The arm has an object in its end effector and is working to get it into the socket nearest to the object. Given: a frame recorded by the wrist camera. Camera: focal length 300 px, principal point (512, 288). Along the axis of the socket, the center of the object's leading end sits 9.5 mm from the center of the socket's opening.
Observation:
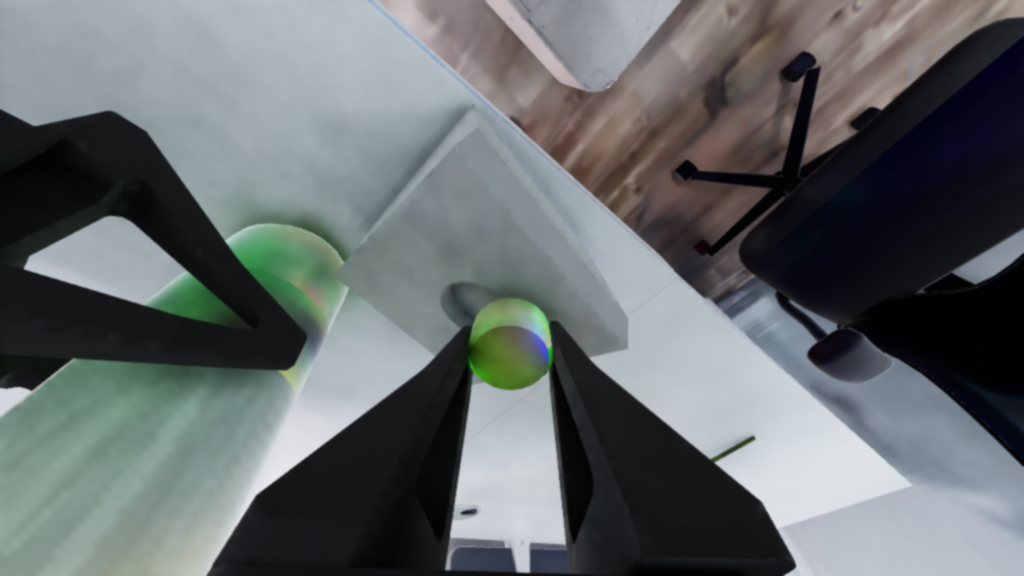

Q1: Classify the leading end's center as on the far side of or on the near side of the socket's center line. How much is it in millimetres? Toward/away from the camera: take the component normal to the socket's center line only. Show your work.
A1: Leading end at (511, 332), socket at (476, 311)
Gap along the axis ≈ 9.5 mm
Pushed straight in, it lands at (517, 315)
Its miss has a component of 12.8 px to the near side
Scale that way ≈ 1.48 px/mm
Offset = 12.8 / 1.48 = 8.6 mm
Answer: 8.6 mm to the near side

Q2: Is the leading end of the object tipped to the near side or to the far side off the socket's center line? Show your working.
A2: If it were straight, the object would be seen about 54° from end-on
It's seen about 32° from end-on
Its tail end leans 54 - 32 = 22° to the near side, so its leading end points to the far side
Answer: far side

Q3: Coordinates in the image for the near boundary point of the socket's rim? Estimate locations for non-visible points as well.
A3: (485, 286)

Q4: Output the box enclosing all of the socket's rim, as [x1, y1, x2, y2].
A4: [440, 281, 515, 337]

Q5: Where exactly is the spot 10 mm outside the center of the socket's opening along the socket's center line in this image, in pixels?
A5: (468, 328)
